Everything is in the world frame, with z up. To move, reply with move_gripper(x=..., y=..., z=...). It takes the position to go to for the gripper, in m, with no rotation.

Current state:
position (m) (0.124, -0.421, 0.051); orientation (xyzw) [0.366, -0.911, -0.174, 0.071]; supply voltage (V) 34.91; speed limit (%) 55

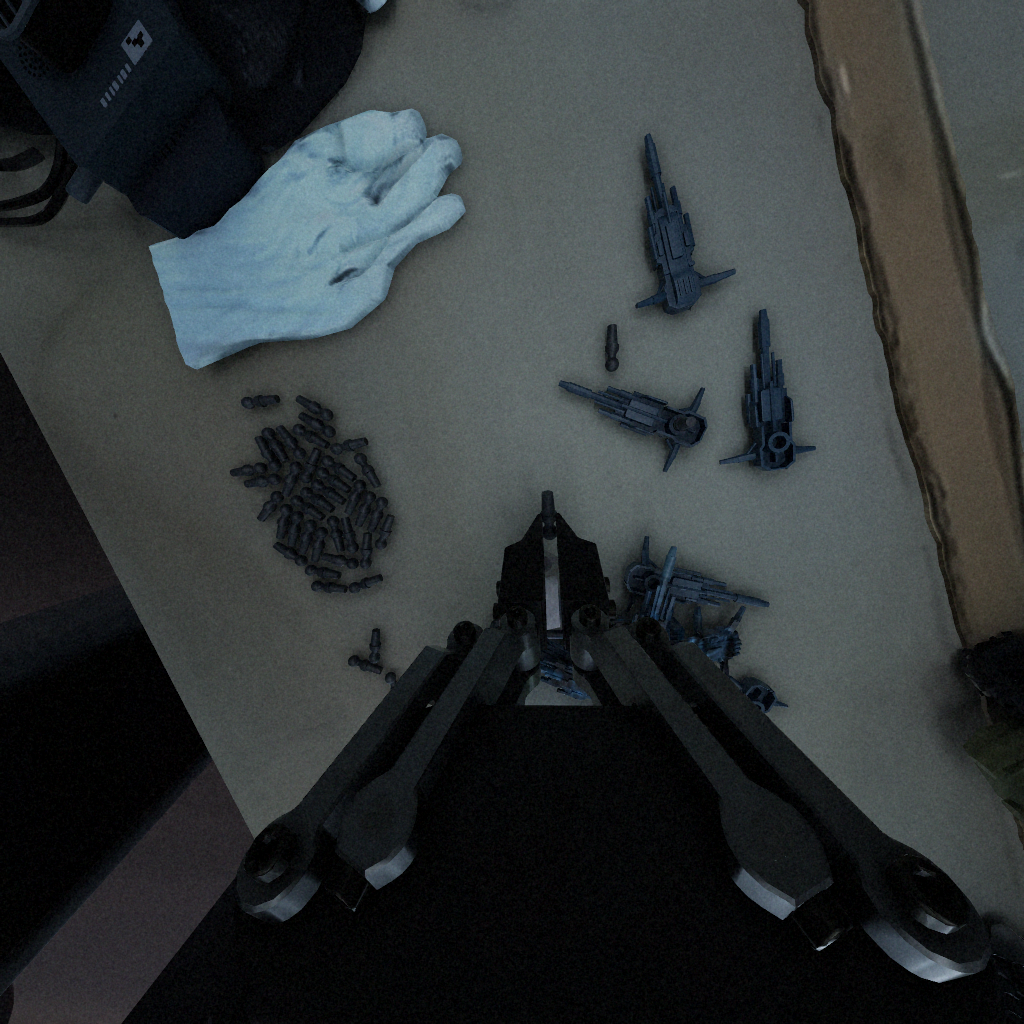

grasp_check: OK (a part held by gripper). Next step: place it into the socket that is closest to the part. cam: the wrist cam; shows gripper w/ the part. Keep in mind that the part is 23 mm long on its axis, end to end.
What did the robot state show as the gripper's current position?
(0.124, -0.421, 0.051)
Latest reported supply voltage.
34.91 V
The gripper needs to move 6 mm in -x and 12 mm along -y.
move_gripper(x=0.118, y=-0.433, z=0.051)
